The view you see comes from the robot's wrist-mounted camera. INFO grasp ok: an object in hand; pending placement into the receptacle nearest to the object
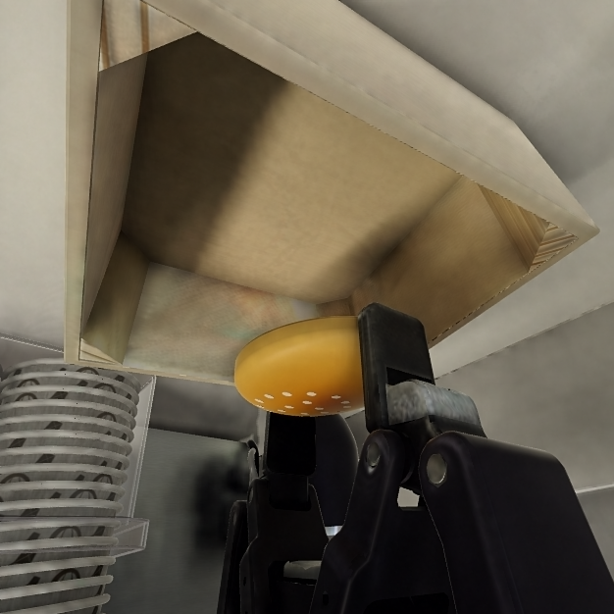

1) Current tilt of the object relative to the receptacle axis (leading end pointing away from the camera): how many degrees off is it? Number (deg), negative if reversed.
-4
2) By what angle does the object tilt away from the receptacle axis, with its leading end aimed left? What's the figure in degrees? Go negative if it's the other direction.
1
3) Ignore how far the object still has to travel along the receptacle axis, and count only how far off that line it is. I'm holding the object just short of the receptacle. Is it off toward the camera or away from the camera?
It's off away from the camera.
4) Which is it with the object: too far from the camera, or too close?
Too far from the camera, 27.2 mm.
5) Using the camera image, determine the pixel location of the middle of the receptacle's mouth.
(296, 307)
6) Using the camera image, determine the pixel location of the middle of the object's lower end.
(324, 358)
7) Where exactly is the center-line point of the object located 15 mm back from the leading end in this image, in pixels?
(329, 395)
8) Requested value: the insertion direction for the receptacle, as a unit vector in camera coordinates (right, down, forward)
[-0.09, -0.81, 0.58]
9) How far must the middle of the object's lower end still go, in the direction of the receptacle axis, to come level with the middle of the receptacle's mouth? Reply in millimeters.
6.0 mm
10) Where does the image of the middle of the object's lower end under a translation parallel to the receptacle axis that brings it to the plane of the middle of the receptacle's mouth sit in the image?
(323, 345)
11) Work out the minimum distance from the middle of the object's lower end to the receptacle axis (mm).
28.4 mm
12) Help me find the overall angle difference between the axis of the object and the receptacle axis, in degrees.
4 degrees
